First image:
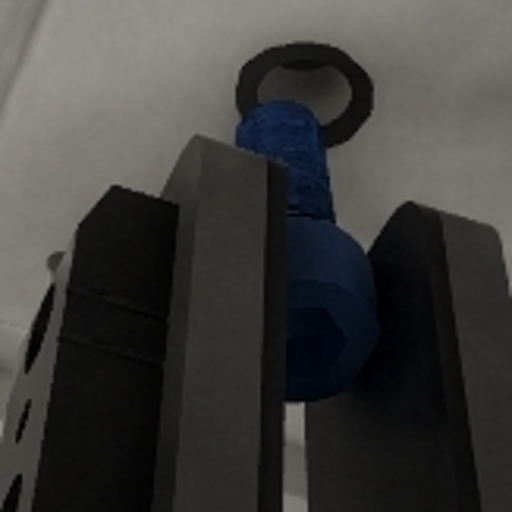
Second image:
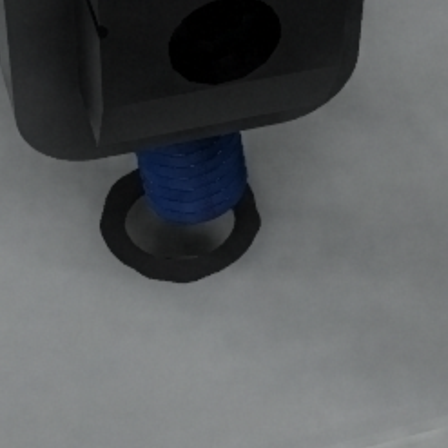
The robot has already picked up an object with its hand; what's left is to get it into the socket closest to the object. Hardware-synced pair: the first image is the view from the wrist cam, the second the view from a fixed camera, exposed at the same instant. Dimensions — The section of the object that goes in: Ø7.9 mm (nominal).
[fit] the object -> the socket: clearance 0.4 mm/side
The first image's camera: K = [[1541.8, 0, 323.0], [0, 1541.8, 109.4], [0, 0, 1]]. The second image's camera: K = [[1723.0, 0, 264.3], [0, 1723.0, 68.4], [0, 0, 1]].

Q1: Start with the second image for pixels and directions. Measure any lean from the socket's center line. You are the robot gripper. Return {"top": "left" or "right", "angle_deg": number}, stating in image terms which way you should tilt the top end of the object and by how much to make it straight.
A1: {"top": "right", "angle_deg": 6.3}

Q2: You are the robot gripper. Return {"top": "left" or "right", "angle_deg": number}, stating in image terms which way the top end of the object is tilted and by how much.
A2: {"top": "left", "angle_deg": 6.3}

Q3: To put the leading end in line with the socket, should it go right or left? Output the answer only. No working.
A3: left

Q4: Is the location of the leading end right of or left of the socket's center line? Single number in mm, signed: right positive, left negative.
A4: 1.4

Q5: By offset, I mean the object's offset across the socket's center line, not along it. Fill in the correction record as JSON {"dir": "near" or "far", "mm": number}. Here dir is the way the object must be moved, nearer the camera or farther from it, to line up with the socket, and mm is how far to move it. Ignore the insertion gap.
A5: {"dir": "far", "mm": 2.0}

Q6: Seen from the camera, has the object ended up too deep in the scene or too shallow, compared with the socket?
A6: Too shallow
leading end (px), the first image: (278, 137)
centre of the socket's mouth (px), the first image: (304, 98)
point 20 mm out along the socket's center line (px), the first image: (308, 247)
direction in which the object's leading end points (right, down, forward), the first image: [-0.08, -0.54, 0.84]
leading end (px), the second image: (196, 185)
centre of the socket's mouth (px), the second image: (179, 216)
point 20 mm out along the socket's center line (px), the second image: (170, 31)
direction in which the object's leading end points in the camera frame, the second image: [0.11, 0.70, 0.70]
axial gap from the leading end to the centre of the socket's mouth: 5.8 mm
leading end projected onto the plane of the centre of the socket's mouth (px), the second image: (198, 234)
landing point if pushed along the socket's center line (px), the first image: (278, 98)

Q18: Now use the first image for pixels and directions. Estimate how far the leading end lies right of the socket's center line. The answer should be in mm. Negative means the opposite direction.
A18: -2.4

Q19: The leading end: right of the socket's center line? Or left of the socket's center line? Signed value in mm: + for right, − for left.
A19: -2.4
